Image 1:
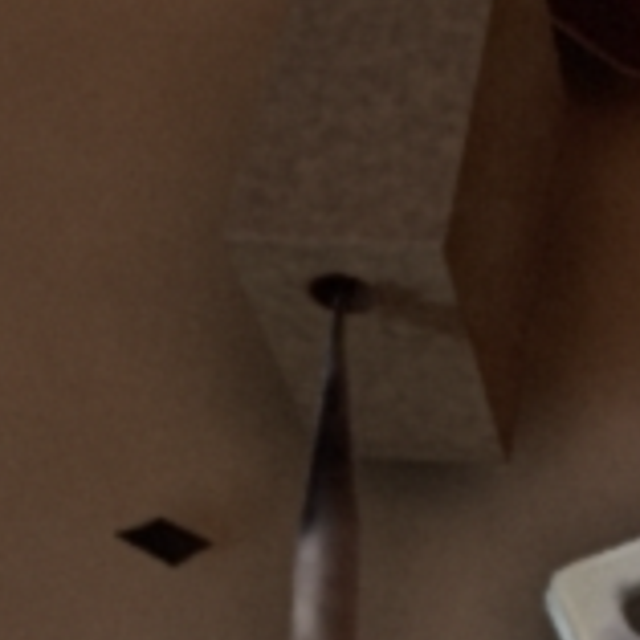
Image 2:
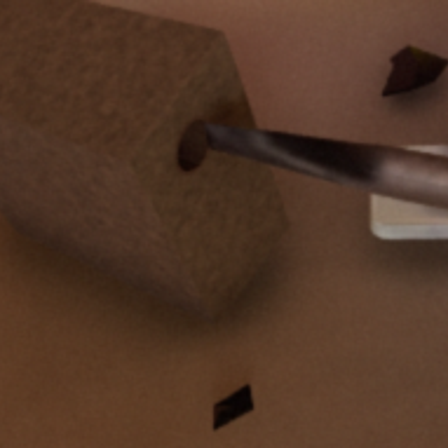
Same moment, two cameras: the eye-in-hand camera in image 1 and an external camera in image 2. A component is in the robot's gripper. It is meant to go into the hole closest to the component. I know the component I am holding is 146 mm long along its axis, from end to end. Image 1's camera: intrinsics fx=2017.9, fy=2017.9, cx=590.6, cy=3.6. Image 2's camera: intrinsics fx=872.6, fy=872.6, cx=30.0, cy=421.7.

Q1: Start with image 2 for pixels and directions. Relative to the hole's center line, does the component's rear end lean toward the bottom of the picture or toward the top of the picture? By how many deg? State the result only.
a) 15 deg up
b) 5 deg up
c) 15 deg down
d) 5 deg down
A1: b
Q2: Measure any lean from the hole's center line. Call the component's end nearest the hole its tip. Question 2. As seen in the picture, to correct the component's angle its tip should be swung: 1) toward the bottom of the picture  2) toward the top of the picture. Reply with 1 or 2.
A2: 2
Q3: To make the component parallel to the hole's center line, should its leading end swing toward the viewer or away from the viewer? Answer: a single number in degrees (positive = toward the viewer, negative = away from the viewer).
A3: -7
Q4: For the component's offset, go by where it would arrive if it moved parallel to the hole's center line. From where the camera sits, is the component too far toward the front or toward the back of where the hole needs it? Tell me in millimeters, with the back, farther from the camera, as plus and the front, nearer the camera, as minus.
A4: -1.4 mm
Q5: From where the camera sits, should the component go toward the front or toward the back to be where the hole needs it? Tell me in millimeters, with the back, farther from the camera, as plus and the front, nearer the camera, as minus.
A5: +1.4 mm
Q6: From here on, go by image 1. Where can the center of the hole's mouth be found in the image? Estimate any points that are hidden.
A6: (344, 294)
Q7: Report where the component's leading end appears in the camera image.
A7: (339, 305)
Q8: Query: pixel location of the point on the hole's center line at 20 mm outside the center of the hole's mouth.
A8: (292, 518)
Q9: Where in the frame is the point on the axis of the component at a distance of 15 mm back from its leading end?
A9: (331, 479)
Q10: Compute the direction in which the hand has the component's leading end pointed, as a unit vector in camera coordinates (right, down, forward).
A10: [-0.03, -0.79, 0.61]
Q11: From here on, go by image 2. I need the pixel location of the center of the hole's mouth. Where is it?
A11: (194, 145)
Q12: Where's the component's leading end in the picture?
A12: (208, 136)
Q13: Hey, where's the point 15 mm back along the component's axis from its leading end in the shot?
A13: (337, 161)
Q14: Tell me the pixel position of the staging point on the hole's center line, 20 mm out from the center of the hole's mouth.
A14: (348, 196)
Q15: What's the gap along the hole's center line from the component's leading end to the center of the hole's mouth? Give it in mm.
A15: 2.3 mm
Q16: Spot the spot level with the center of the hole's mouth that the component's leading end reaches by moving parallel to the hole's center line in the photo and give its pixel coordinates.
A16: (192, 131)
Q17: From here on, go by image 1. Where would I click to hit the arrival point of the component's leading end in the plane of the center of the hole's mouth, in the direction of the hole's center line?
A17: (345, 281)
